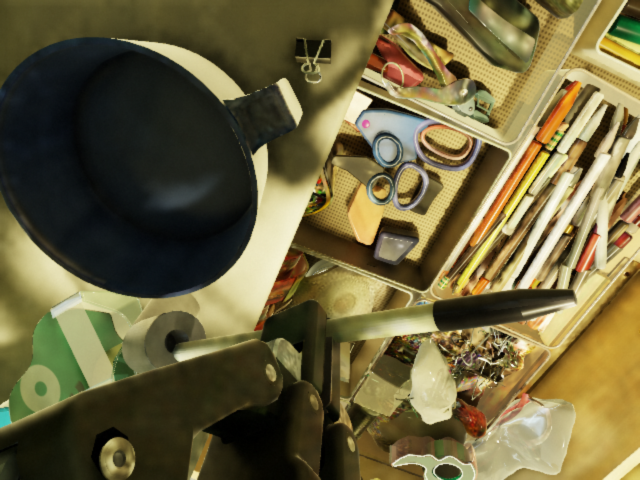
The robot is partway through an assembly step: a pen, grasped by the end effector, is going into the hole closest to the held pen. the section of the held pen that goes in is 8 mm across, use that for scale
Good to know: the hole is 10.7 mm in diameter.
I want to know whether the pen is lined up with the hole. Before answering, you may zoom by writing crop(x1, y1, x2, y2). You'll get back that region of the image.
crop(140, 310, 240, 410)
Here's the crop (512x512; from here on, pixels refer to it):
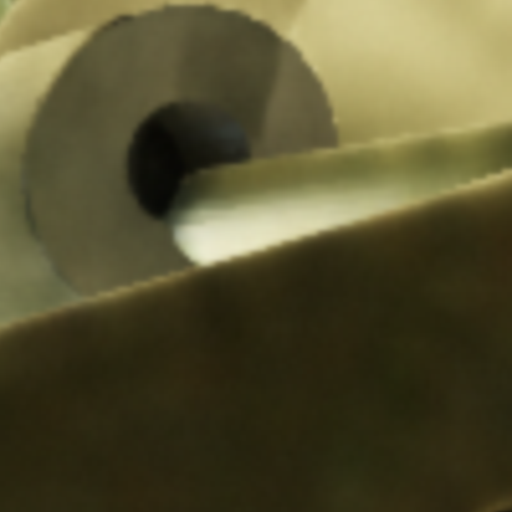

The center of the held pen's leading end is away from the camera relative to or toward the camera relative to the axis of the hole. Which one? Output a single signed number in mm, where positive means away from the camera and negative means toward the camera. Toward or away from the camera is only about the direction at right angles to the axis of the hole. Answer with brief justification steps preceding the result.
Leading end at (208, 217), hole at (189, 162)
Gap along the axis ≈ 3.5 mm
Pushed straight in, it lands at (194, 218)
Its miss has a component of 0.4 px away from the camera
Scale that way ≈ 11.72 px/mm
Offset = 0.4 / 11.72 = 0.0 mm
So: 0.0

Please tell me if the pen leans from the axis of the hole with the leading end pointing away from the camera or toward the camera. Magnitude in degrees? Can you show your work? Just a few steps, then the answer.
If it were straight, the pen would be seen about 19° from end-on
It's seen about 37° from end-on
Its tail end leans 37 - 19 = 18° away from the camera, so its leading end points toward the camera
So: 18 degrees toward

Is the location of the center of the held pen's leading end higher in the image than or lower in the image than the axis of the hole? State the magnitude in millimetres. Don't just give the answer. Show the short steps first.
Leading end at (208, 217), hole at (189, 162)
Gap along the axis ≈ 3.5 mm
Pushed straight in, it lands at (194, 218)
Its miss has a component of 56.8 px down in the image
Scale that way ≈ 11.98 px/mm
Offset = 56.8 / 11.98 = 4.7 mm
So: 4.7 mm lower
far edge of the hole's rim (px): (250, 153)
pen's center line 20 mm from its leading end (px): (367, 194)
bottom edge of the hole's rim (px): (194, 226)
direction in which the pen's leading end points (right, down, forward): [-0.80, 0.23, 0.56]
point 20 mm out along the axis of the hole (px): (275, 147)
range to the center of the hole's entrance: 21.3 cm
